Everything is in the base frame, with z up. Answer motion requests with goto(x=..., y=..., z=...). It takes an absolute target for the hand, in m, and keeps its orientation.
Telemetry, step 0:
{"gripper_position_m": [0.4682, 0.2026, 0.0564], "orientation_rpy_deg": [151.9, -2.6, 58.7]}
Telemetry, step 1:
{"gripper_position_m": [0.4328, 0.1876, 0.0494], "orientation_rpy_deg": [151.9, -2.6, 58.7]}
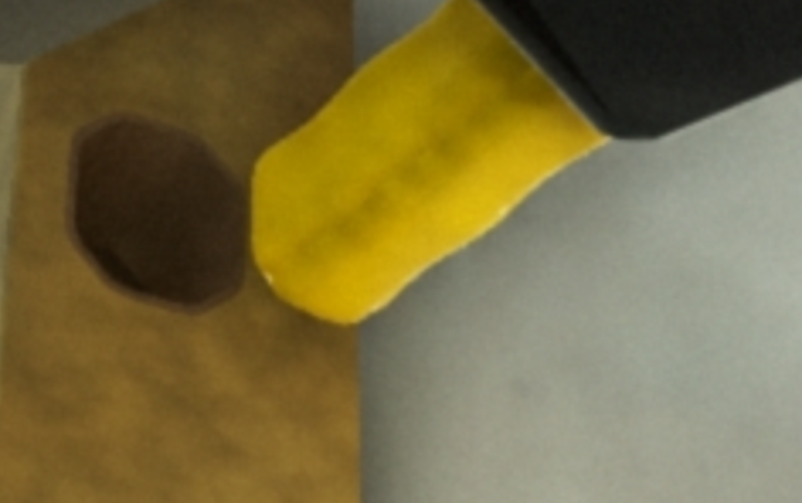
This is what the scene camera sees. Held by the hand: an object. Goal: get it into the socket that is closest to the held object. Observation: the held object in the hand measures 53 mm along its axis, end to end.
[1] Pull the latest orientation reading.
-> [151.9, -2.6, 58.7]
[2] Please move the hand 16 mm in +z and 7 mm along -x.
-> goto(x=0.4258, y=0.1876, z=0.0654)
